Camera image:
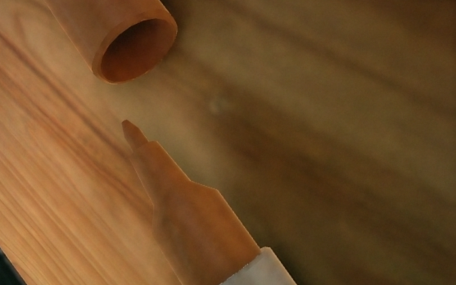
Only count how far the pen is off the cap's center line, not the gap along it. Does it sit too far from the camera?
Yes.

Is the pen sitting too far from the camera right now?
Yes

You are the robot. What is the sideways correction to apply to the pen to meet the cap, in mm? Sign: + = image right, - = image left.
+7 mm

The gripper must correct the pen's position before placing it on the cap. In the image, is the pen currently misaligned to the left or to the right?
To the left
